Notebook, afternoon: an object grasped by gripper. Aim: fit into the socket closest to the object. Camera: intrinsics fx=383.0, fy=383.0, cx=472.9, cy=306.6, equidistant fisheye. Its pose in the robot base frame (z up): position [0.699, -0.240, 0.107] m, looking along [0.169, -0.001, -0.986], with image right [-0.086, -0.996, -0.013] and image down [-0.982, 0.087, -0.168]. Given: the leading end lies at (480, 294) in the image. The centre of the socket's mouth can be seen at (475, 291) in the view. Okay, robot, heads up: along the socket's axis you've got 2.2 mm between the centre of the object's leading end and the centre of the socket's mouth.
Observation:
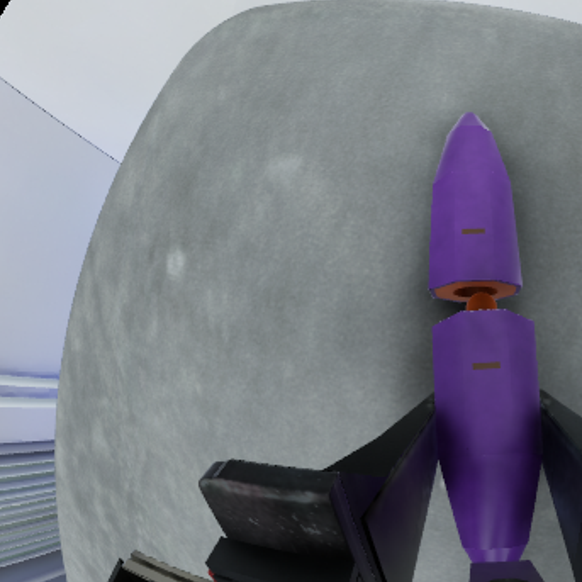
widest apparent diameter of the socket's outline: 44 px
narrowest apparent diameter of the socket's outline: 10 px
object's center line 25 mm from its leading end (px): (484, 359)
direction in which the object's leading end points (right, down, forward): [-0.04, -0.88, 0.47]
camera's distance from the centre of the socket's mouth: 14.5 cm
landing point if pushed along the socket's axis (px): (480, 288)
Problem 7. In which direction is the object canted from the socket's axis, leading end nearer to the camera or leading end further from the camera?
further
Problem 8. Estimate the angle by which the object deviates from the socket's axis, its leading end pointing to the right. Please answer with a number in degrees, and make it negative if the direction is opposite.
-1.0
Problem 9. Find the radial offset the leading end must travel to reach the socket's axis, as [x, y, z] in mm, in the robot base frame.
[0.0, 1.8, -4.5]
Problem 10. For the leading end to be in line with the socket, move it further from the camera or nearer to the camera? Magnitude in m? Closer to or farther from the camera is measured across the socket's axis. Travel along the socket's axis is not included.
Hard to tell from this view: probably between 0.001 m further and 0.013 m further. A closer look or another angle would help.
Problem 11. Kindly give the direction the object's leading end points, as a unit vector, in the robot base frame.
[0.95, -0.03, -0.31]
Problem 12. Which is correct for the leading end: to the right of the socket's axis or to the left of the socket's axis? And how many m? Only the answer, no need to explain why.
0.002 m right
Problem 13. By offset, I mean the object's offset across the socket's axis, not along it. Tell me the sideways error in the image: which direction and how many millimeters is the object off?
Right, 2 mm
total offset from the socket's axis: 0.005 m
